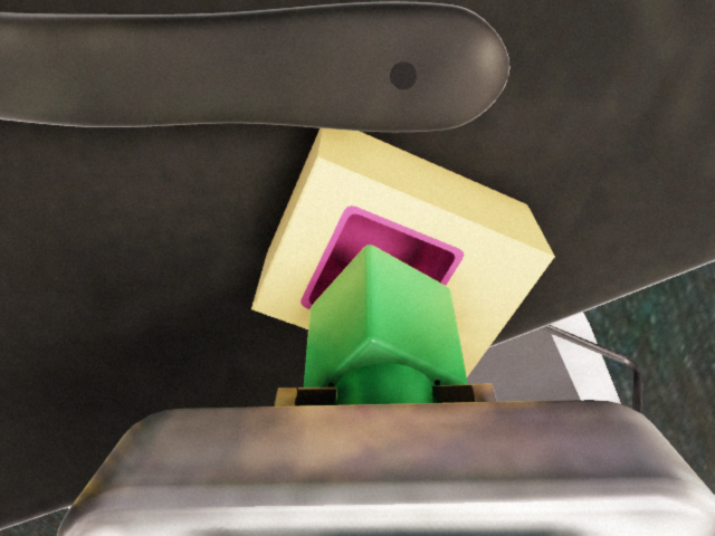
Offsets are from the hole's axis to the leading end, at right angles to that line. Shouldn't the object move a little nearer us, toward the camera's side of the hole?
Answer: Yes

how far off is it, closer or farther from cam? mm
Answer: farther, 3 mm

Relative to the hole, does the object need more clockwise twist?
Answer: No.

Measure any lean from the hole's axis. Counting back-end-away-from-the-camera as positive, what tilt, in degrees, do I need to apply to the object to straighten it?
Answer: -9 degrees

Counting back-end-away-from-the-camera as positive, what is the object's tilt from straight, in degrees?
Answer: 9 degrees
